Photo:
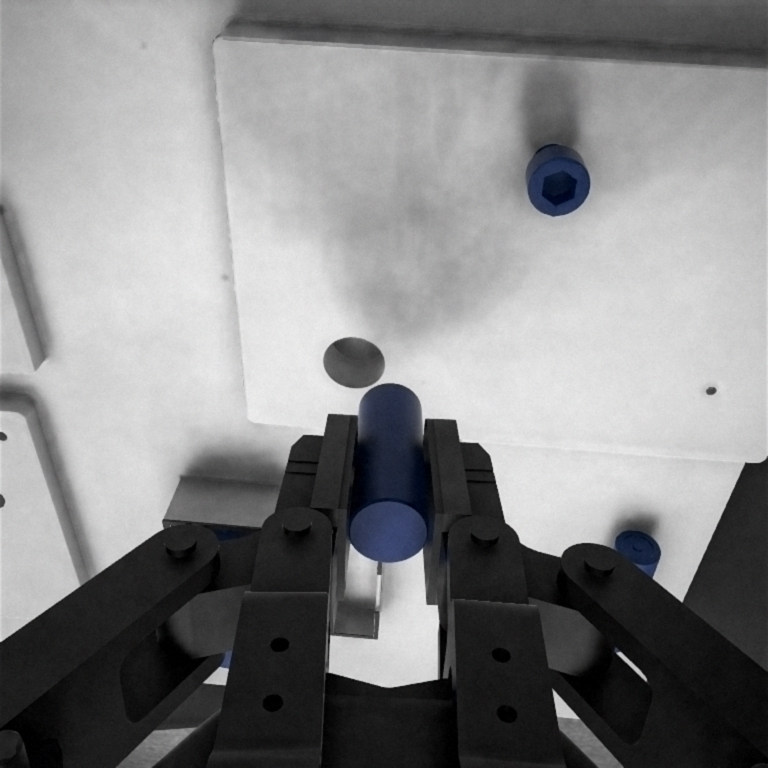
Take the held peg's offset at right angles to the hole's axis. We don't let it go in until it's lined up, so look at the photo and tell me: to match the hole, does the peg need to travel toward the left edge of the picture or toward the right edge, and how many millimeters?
Toward the left edge, 11 mm
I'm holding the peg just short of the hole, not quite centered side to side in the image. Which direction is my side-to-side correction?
Leftward.
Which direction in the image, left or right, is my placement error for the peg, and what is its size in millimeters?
Right, 11 mm
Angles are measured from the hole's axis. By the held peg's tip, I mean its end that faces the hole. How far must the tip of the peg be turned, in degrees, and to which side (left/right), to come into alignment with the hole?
2 degrees, right
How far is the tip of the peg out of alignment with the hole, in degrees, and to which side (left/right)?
2 degrees, left
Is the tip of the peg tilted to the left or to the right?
The tip is tilted to the left.
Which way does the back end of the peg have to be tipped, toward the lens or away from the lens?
Away from the lens
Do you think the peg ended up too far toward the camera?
No
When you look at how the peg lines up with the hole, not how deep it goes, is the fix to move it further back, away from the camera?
No
